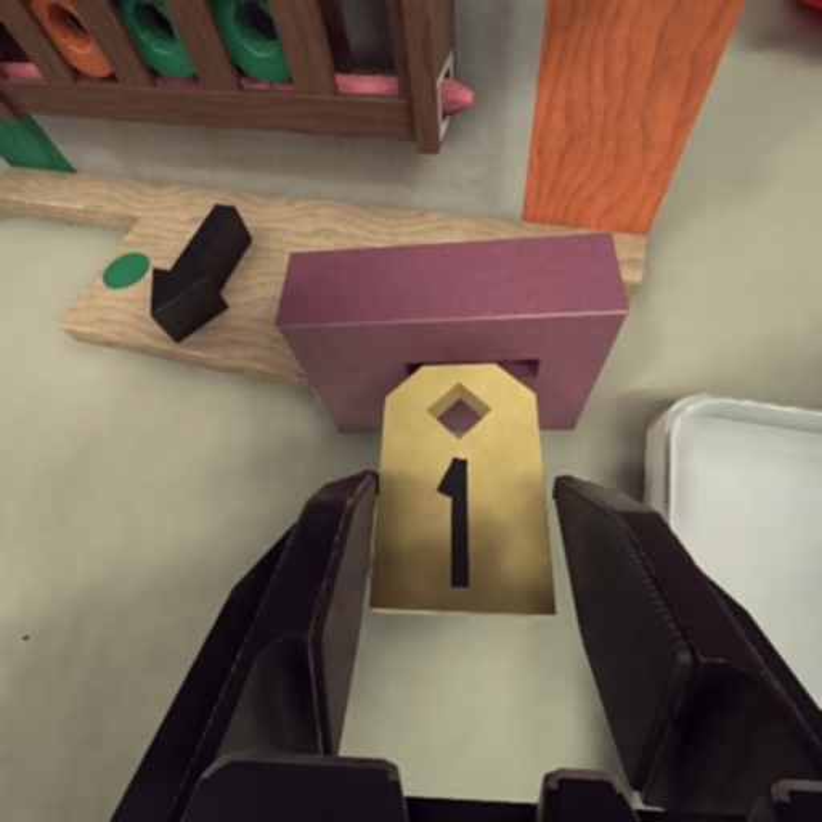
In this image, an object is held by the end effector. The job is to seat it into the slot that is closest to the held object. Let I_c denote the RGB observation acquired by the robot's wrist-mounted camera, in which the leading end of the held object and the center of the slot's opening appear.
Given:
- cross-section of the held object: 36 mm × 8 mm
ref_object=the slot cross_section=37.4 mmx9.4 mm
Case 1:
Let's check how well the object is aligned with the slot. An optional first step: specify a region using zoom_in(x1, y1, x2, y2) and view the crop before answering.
zoom_in(180, 260, 640, 720)
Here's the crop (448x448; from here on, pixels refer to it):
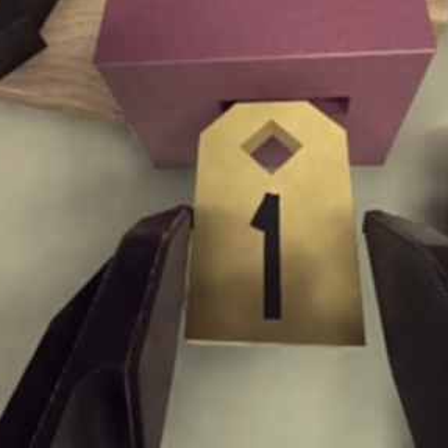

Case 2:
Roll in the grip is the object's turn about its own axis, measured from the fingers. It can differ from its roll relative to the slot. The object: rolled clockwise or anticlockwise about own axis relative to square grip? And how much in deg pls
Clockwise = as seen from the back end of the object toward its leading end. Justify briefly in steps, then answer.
Across its leading end, its midline runs from (232, 110) to (311, 108)
Square in the fingers, that would run from (231, 108) to (311, 110)
So it's rolled about 6° anticlockwise
Final answer: 6 degrees anticlockwise

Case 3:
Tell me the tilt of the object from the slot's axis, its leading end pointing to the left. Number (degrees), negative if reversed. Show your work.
Leading end at (271, 109)
50 mm back along its center line: (272, 309)
If it were straight, that would be at (274, 309)
The difference has a component of 1.5 px to the left
At about 4.73 px/mm, that's 1.5 / 4.73 = 0.3 mm
Its back end leans asin(0.3 / 50) = 0° that way
Final answer: 0

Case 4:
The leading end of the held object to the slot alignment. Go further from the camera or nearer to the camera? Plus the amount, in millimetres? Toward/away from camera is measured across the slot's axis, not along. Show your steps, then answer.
Leading end at (271, 109), slot at (283, 107)
Gap along the axis ≈ 7.4 mm
Pushed straight in, it lands at (271, 86)
Its miss has a component of 21.3 px nearer to the camera
Scale that way ≈ 2.0 px/mm
Offset = 21.3 / 2.0 = 10.6 mm
Final answer: 10.6 mm further

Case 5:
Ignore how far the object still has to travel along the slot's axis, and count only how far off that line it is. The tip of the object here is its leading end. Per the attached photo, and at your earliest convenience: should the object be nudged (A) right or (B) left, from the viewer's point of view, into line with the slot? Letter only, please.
A

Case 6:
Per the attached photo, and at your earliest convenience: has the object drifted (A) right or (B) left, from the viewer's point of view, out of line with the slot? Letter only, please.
B
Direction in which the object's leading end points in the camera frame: [0.04, -0.88, 0.47]
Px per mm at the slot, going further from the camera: 1.9
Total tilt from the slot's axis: 0 degrees
